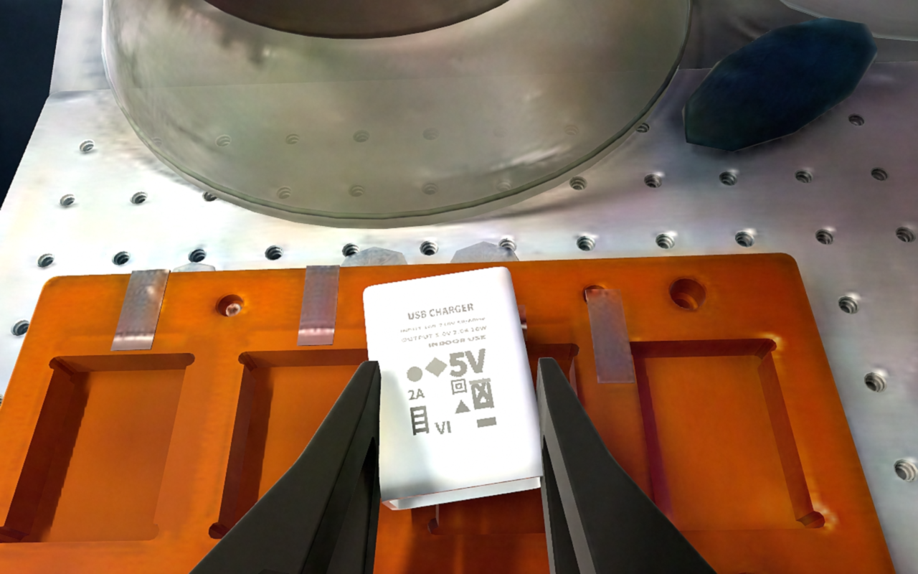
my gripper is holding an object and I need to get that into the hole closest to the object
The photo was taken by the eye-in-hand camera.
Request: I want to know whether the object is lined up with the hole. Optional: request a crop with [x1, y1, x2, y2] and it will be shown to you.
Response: [160, 104, 630, 574]
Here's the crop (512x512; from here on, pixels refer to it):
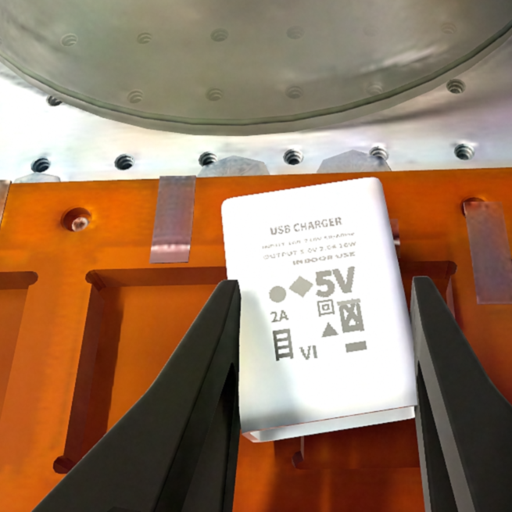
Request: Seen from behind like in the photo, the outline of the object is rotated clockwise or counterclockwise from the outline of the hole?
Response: counterclockwise
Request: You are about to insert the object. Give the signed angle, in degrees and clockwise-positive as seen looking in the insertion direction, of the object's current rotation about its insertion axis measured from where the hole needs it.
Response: -7.7°
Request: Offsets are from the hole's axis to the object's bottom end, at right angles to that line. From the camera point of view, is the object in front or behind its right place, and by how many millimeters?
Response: Behind, 6 mm
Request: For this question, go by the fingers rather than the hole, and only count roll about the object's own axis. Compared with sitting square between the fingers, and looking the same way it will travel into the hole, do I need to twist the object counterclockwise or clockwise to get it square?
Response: clockwise
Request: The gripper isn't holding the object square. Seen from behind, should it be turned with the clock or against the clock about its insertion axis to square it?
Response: It should be turned with the clock.
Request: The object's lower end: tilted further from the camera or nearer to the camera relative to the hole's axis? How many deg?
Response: Further, 8.6 deg
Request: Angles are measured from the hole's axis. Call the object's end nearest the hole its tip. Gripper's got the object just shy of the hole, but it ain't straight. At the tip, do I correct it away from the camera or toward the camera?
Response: Toward
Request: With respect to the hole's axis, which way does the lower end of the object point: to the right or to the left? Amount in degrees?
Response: Left, 0.3 deg
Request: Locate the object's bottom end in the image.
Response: (320, 321)
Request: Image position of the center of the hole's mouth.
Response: (379, 357)
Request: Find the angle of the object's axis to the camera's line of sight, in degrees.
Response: 12.9 deg
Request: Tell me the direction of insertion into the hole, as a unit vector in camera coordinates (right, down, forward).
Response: [0.04, 0.51, 0.86]
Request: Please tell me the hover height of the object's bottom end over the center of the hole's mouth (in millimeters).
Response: 8 mm
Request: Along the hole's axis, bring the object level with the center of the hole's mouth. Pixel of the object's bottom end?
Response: (322, 334)
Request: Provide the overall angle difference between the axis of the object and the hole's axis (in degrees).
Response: 8.6 deg
